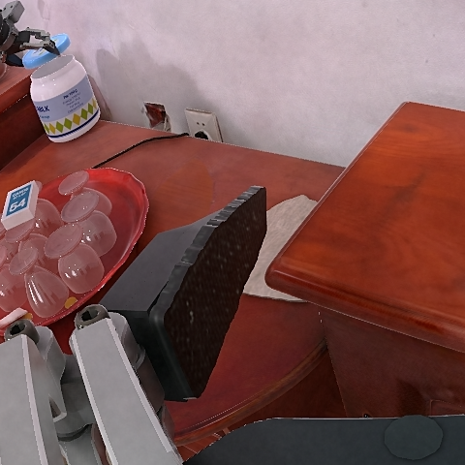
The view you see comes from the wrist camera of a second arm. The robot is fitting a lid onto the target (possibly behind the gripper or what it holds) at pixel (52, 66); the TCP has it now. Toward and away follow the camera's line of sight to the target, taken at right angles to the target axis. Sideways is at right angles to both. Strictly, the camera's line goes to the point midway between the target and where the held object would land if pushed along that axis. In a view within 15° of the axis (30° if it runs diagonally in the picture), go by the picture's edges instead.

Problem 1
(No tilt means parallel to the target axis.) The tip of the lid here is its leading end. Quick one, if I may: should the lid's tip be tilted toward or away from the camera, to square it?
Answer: Toward
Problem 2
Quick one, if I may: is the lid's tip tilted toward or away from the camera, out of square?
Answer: Away
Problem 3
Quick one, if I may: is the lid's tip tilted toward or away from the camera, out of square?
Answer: Away
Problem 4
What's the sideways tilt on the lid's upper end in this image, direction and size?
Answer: Left, 3°
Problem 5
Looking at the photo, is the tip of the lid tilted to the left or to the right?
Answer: To the right.
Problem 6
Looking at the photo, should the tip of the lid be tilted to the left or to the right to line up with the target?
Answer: To the left.
